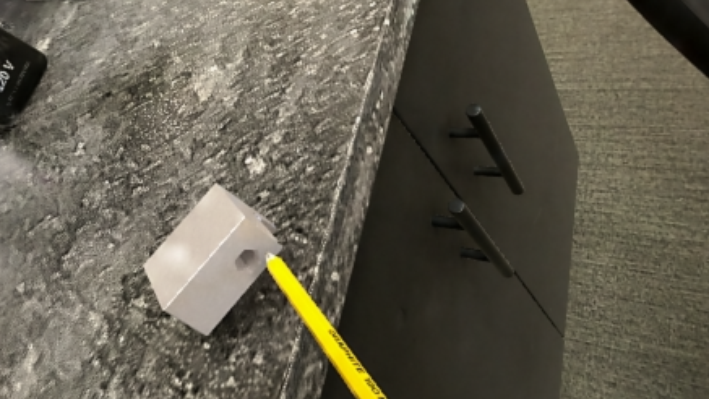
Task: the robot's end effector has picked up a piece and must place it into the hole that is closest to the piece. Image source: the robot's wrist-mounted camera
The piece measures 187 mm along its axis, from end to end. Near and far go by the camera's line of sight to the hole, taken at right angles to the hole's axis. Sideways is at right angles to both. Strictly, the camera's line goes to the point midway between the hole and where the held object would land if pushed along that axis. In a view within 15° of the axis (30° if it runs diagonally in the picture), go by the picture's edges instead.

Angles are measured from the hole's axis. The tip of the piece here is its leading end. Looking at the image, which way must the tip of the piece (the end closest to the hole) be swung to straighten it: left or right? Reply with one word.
left
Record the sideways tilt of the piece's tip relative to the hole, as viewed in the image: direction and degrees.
Right, 2.5°
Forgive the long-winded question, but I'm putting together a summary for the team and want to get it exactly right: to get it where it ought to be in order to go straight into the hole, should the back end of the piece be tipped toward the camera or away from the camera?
Away
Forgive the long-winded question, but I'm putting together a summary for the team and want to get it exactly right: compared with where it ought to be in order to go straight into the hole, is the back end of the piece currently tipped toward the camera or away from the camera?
Toward
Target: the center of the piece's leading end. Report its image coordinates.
(265, 252)
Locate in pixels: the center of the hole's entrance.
(248, 261)
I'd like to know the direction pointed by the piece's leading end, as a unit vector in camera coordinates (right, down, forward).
[-0.34, -0.24, 0.91]
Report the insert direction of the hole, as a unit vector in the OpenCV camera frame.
[-0.41, -0.27, 0.87]
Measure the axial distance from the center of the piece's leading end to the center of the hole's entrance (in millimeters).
2 mm
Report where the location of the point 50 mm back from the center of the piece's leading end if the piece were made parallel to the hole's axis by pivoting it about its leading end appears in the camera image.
(322, 321)
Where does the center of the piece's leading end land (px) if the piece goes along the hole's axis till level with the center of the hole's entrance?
(263, 250)
